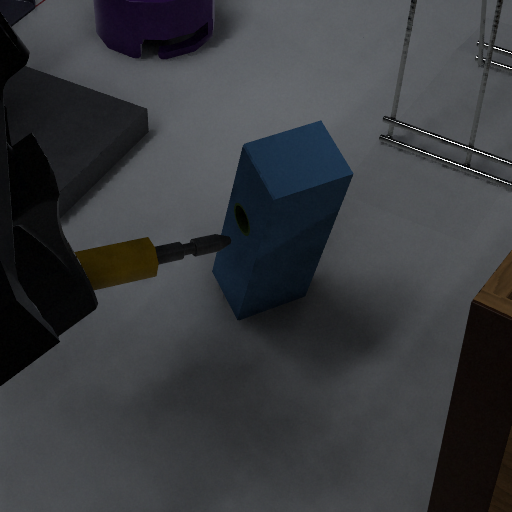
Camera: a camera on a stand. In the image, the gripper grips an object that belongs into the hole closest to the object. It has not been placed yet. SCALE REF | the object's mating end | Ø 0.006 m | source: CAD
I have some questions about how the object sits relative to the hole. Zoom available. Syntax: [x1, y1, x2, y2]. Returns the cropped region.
[130, 160, 290, 320]
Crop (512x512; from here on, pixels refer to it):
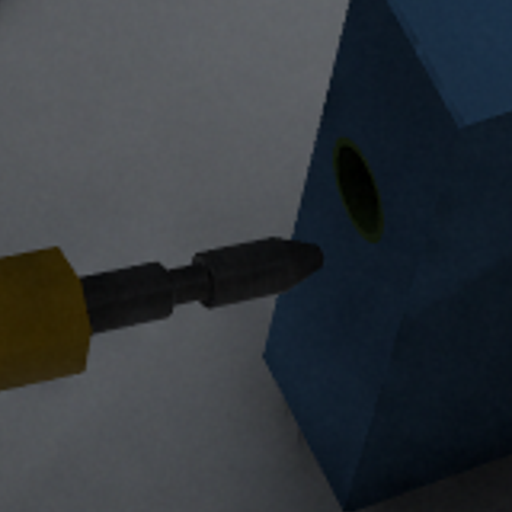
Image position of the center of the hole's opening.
(358, 190)
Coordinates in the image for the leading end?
(319, 255)
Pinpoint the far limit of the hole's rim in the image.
(343, 195)
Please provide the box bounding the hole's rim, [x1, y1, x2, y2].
[337, 145, 379, 234]
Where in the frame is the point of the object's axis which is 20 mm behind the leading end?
(147, 292)
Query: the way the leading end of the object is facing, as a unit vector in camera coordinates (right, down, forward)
[0.87, -0.19, 0.45]
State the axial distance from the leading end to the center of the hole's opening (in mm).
8.7
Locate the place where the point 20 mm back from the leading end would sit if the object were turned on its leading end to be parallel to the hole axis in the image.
(145, 314)
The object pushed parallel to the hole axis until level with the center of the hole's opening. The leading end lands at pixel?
(393, 231)
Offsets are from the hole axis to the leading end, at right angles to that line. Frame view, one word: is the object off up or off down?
down
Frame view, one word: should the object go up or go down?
up
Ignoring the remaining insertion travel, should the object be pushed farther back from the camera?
Yes.
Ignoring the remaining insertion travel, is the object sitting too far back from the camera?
No.
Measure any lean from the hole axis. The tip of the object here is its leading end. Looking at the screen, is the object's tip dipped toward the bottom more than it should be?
Yes
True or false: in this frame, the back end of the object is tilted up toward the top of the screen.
True
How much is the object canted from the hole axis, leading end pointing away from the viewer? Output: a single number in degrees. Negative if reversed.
7
